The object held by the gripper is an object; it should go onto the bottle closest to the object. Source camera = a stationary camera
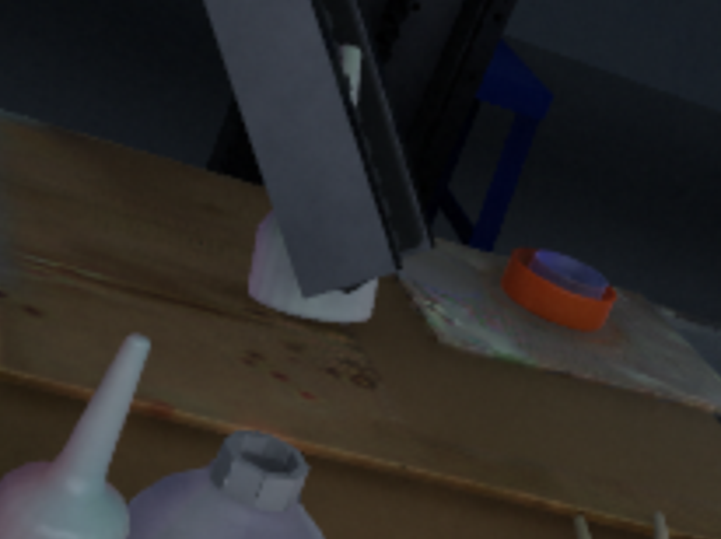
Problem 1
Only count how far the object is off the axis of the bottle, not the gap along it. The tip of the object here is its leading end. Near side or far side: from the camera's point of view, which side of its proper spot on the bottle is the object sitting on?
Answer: Near side
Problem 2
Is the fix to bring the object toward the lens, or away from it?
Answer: Away from the lens, 4 mm.
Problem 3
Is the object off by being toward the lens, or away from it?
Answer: Toward the lens, 4 mm.
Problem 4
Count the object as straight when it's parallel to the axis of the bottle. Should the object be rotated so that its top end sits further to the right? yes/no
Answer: yes
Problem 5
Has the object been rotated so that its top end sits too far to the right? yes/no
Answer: no
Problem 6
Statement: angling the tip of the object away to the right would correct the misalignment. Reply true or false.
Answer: false
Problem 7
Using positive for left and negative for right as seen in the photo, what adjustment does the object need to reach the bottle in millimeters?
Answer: -2 mm
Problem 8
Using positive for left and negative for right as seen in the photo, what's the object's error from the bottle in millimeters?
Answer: +2 mm
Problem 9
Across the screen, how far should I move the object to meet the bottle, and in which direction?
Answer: 2 mm to the right
